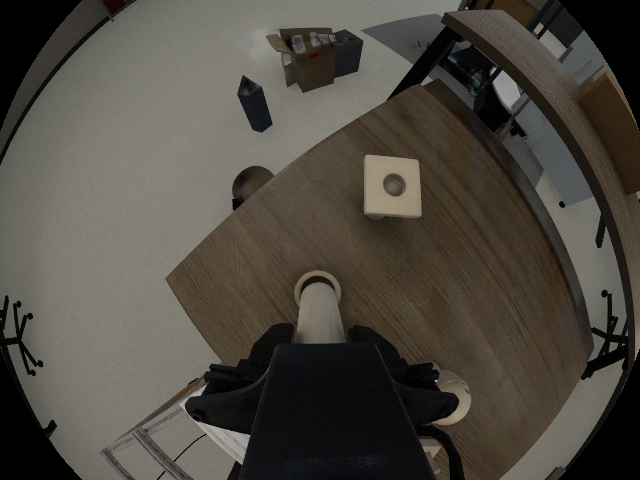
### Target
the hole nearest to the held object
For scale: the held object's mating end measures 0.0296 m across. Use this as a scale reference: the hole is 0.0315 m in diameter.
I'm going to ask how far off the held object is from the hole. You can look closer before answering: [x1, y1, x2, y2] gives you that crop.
[260, 250, 380, 370]
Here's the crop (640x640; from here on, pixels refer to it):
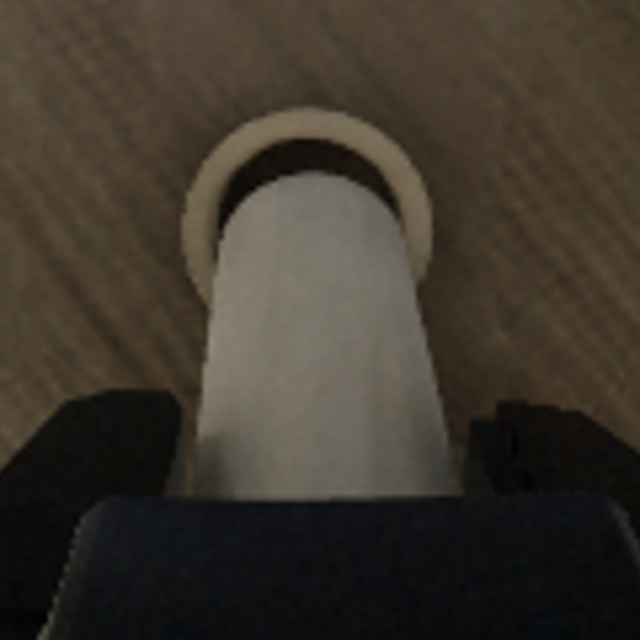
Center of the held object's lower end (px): (311, 259)
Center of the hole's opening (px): (307, 233)
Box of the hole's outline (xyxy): [208, 135, 406, 331]
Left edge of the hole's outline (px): (208, 233)
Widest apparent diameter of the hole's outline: 198 px
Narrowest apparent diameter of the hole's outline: 193 px
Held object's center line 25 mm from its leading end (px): (318, 331)
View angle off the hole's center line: 5°
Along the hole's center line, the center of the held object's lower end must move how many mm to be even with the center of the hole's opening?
Can't tell exactly from nearly end-on: about 0 to 16 mm. A look from the side would help.
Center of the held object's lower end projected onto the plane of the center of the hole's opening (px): (312, 254)
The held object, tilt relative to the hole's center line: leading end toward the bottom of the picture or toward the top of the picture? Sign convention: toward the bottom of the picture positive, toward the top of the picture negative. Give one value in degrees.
-18
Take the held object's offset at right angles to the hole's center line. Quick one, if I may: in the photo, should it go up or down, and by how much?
Up, 3.4 mm
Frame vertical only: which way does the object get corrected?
Toward the top
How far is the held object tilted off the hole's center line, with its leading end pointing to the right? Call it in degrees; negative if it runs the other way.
-2
